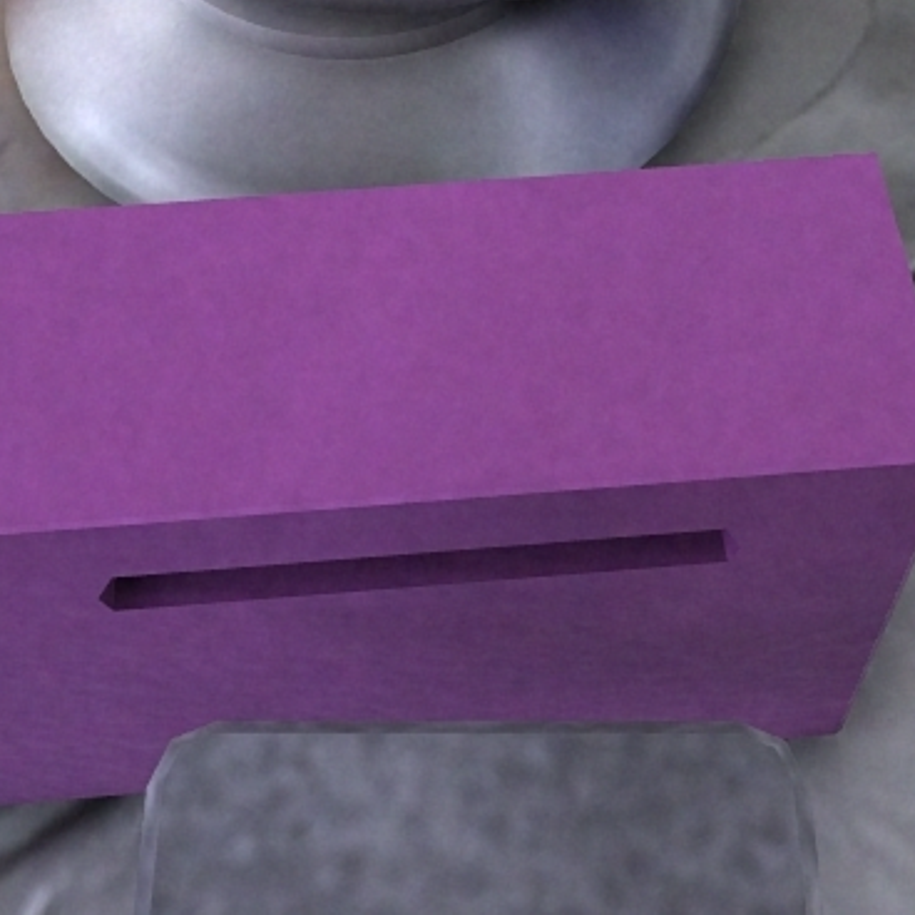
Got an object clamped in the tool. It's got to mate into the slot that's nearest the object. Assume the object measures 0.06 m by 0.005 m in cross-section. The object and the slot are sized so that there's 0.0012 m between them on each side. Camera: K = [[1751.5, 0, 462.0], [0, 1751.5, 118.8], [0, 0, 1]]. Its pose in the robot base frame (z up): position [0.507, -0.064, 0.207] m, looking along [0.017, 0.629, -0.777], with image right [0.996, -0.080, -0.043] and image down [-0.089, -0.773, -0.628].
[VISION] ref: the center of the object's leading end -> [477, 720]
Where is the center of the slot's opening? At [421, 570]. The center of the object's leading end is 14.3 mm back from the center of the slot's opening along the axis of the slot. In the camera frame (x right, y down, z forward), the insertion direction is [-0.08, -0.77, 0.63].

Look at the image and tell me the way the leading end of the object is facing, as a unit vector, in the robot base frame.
[0.09, 0.99, 0.06]
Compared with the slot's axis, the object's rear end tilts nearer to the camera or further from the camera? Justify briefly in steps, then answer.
If it were straight, the object would be seen about 70° from end-on
It's seen about 73° from end-on
Its rear end leans 73 - 70 = 3° further from the camera, so its leading end points nearer to the camera
Final answer: further
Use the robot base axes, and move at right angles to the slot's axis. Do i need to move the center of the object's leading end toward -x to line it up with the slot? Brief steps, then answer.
Move to the right ≈ -4.1 mm, along [1.00, 0.00, -0.02]
Move further from the camera ≈ -2.0 mm, along [-0.02, 0.00, -1.00]
x: -4.1 × 1.0 + -2.0 × -0.02 = -4.1 mm
Final answer: yes
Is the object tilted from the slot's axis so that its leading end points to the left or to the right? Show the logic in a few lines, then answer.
Leading end at [477, 720]
10 mm back along its center line: [477, 833]
If it were straight, that would be at [487, 831]
The difference has a component of 9.7 px to the left
At about 11.25 px/mm, that's 9.7 / 11.25 = 0.9 mm
Its rear end leans asin(0.9 / 10) = 5° that way, so its leading end points to the right
Final answer: right
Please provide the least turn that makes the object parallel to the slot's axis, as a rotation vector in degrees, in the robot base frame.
[-3, 0, 5]
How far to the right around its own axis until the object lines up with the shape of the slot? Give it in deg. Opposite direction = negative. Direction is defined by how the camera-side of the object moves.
0
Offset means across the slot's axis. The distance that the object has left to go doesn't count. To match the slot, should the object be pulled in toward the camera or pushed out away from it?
Pulled in
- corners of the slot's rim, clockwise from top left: [89, 579], [743, 527], [734, 561], [103, 612]
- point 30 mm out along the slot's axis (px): [444, 897]
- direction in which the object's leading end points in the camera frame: [0.00, -0.81, 0.58]
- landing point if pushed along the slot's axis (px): [465, 575]
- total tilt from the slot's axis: 6 degrees
